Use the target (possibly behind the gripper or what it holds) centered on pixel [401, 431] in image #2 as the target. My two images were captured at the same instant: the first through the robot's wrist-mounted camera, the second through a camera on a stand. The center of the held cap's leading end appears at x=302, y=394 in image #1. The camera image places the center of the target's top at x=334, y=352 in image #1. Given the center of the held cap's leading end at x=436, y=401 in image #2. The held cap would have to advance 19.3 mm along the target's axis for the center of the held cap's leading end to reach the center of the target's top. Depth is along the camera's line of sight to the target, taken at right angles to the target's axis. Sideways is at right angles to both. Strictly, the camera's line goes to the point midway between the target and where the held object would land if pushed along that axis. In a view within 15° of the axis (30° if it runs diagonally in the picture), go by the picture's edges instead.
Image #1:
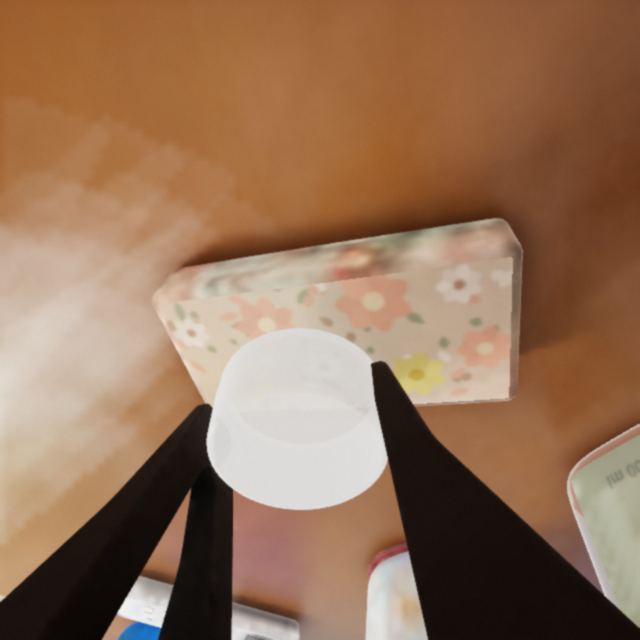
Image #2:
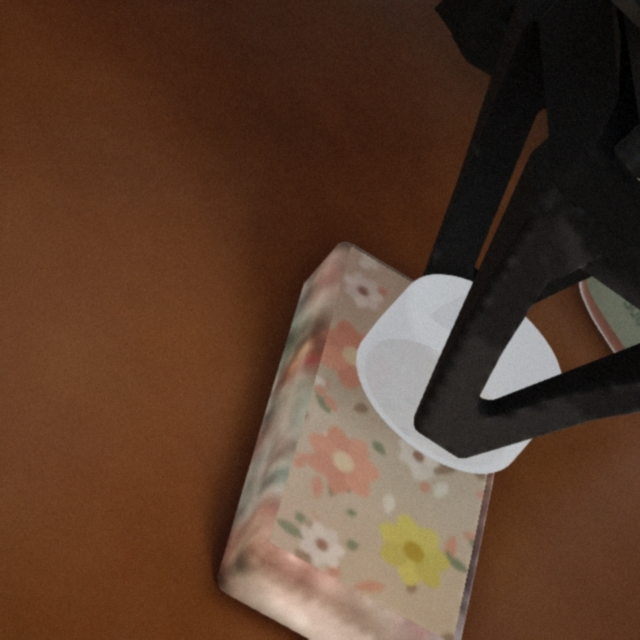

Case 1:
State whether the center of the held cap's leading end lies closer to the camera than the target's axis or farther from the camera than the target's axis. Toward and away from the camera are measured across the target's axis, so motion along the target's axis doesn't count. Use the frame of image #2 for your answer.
closer

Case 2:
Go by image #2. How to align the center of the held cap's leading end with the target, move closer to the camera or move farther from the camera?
farther

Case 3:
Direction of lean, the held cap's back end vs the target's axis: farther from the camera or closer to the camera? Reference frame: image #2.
farther

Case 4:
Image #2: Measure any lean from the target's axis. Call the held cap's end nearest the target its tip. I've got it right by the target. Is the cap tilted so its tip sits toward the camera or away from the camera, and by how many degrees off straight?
Tip toward the camera, 7°
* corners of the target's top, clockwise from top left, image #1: x=150, y=301, x=519, y=248, x=516, y=402, x=214, y=419
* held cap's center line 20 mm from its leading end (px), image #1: x=298, y=453
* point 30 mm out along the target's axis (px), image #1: x=320, y=428
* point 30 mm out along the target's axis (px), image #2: x=472, y=359
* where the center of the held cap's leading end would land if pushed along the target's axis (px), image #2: x=391, y=446
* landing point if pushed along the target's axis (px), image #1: x=313, y=350
